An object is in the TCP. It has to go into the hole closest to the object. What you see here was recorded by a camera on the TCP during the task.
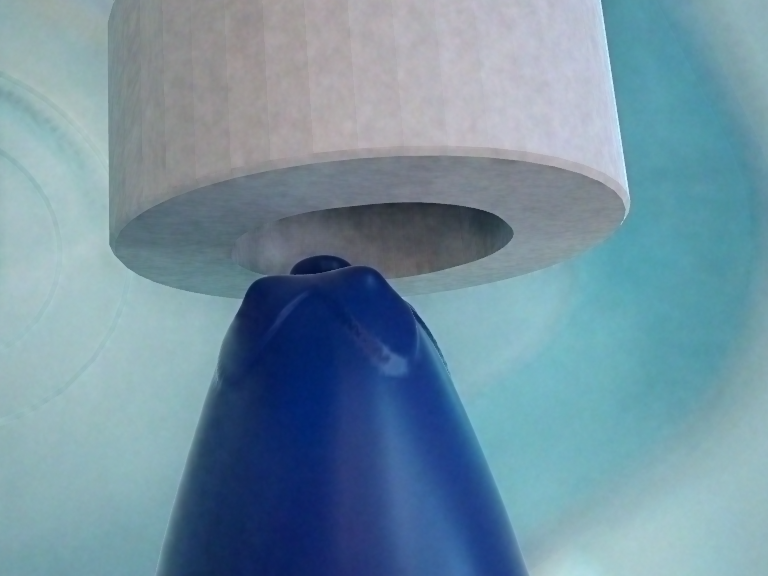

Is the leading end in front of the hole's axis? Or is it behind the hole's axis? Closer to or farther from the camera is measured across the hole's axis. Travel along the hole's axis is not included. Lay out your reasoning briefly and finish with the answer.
Leading end at (321,264), hole at (372,248)
Gap along the axis ≈ 0.4 mm
Pushed straight in, it lands at (321,260)
Its miss has a component of 8.8 px away from the viewer
Scale that way ≈ 2.46 px/mm
Offset = 8.8 / 2.46 = 3.6 mm
Final answer: behind
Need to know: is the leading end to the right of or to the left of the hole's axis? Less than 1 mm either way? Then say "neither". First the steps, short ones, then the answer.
Leading end at (321,264), hole at (372,248)
Gap along the axis ≈ 0.4 mm
Pushed straight in, it lands at (321,260)
Its miss has a component of 52.0 px to the left
Scale that way ≈ 9.41 px/mm
Offset = 52.0 / 9.41 = 5.5 mm
Final answer: left
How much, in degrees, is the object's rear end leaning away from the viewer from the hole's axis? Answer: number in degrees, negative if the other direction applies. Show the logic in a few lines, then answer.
If it were straight, the object would be seen about 75° from end-on
It's seen about 61° from end-on
Its rear end leans 75 - 61 = 14° toward the viewer, so its leading end points away from the viewer
Final answer: -14
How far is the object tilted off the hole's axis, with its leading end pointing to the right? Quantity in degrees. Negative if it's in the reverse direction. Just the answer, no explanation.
0
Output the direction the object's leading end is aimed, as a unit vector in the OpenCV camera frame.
[-0.09, -0.89, 0.45]
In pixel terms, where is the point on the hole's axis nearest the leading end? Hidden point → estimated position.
(372,251)
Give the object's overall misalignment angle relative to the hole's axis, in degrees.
14
